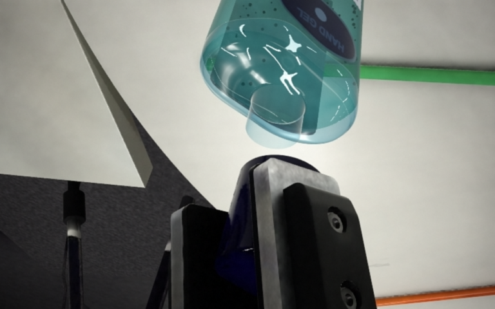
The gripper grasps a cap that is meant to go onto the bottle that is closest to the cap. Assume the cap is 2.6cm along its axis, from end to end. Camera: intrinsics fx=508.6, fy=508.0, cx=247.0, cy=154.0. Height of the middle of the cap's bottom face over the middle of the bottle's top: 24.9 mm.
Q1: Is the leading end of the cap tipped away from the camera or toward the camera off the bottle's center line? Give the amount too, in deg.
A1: 0.8 deg away
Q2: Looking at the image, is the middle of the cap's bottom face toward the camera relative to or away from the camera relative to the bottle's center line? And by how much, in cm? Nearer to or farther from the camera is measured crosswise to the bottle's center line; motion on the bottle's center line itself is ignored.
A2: 0.22 cm away
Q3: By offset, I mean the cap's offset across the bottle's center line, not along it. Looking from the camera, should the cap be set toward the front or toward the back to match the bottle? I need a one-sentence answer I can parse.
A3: It should be set toward the front.
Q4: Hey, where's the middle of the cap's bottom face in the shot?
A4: (282, 182)
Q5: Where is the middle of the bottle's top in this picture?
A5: (279, 104)
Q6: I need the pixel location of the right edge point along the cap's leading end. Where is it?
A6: (326, 191)
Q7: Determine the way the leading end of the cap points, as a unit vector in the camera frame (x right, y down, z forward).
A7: [0.19, -0.75, 0.63]
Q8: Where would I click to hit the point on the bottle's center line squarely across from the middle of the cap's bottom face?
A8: (264, 174)
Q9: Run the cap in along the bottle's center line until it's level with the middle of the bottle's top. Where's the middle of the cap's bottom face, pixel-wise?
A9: (294, 112)
